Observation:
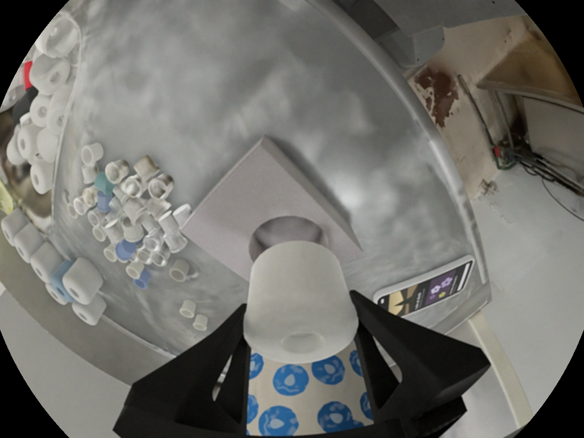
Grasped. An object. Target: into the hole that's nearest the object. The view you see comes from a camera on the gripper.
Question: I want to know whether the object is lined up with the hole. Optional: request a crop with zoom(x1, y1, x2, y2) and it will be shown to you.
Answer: zoom(210, 180, 400, 370)
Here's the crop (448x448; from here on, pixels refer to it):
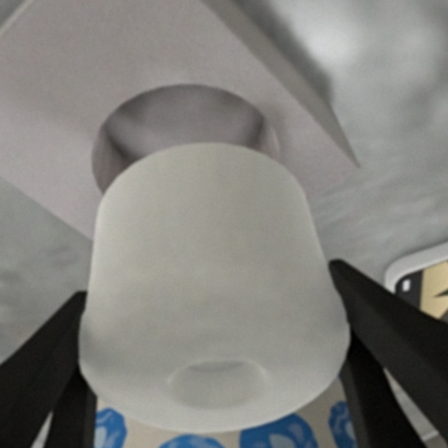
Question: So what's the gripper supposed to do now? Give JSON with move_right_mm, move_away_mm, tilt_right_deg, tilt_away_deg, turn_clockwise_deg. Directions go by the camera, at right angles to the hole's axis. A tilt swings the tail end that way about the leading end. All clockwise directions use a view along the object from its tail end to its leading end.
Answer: {"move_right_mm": -4.1, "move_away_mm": 0.1, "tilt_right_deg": 0, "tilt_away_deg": 4, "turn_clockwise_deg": 0}
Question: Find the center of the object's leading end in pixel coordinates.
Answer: [203, 231]
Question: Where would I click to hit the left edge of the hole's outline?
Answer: [92, 171]
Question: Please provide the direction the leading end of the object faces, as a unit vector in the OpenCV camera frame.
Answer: [-0.04, -0.45, 0.89]
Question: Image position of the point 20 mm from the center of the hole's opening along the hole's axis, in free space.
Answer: [187, 210]
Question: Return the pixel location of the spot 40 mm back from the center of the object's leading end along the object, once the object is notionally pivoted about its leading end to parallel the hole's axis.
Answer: [213, 362]
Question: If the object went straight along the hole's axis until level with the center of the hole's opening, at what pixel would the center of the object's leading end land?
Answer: [198, 165]
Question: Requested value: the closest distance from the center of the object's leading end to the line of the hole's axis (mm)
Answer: 4.1 mm
